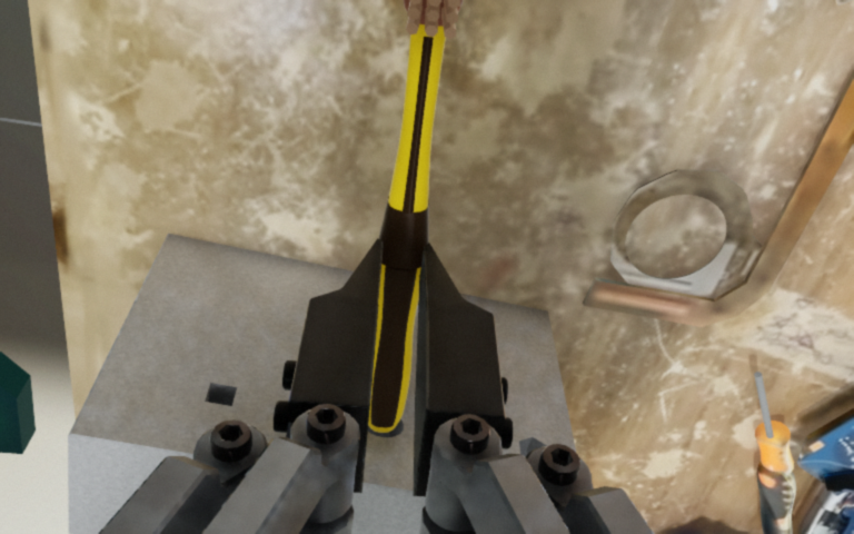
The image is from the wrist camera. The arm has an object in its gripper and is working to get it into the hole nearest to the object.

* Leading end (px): (381, 428)
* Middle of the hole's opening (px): (382, 423)
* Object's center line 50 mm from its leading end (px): (396, 301)
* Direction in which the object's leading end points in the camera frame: [-0.11, 0.73, 0.68]
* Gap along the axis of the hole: 1.3 mm
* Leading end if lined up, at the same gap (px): (383, 419)
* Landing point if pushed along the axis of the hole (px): (380, 432)

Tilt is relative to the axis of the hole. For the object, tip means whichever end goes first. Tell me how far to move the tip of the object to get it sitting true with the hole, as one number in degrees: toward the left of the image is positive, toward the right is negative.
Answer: 6.4°

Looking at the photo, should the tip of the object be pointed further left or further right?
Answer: It should be pointed further left.

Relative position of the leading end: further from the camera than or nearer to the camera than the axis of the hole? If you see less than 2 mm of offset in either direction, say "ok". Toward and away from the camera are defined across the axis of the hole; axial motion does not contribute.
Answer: Nearer

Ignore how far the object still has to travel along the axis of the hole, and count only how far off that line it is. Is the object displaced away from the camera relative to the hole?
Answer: No

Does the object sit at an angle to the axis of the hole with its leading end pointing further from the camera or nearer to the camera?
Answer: Further
